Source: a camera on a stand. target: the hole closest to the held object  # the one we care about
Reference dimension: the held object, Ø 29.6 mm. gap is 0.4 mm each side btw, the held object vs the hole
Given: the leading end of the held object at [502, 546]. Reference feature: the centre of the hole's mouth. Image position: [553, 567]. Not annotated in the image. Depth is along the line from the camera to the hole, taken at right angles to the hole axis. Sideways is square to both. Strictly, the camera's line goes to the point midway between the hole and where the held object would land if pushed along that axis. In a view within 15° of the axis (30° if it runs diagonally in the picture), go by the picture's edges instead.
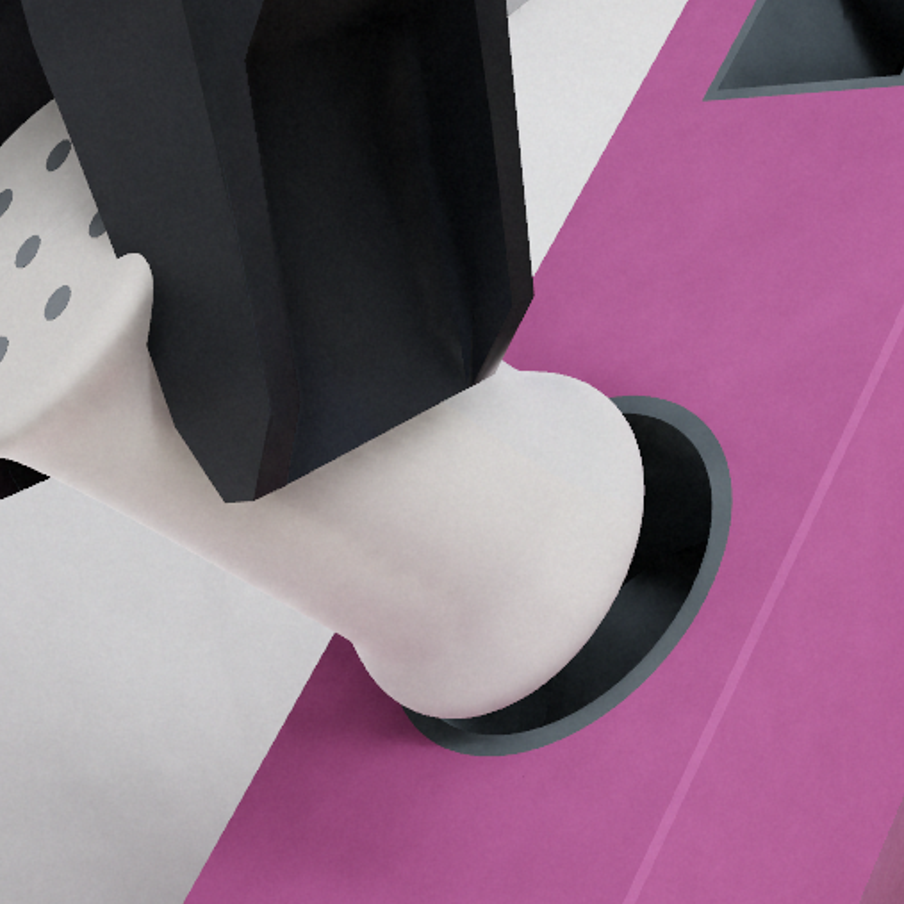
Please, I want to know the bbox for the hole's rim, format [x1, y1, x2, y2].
[407, 413, 712, 734]
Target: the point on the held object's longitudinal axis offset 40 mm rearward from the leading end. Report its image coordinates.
[131, 316]
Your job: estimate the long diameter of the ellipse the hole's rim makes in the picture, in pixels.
374 px
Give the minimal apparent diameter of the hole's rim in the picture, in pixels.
236 px
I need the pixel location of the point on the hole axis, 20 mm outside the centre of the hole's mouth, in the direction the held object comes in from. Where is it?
[402, 429]
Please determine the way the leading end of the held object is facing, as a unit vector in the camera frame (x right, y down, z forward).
[0.65, 0.48, 0.59]
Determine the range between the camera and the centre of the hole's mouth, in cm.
16.9 cm
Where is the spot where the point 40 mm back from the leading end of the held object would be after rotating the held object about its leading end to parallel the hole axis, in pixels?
[167, 245]
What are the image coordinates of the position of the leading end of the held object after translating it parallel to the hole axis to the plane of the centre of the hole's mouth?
[532, 574]
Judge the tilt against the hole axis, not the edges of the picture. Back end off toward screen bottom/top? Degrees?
Toward screen bottom, 8°
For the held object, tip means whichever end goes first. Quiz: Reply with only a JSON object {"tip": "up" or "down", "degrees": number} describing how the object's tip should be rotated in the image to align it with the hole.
{"tip": "down", "degrees": 8}
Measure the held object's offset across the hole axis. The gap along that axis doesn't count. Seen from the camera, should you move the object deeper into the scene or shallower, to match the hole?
Shallower
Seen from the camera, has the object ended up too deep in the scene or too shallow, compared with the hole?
Too deep
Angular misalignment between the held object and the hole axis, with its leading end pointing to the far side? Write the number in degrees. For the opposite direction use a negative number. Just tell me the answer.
4
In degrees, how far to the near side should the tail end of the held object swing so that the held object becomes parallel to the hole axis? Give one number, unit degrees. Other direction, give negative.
-4
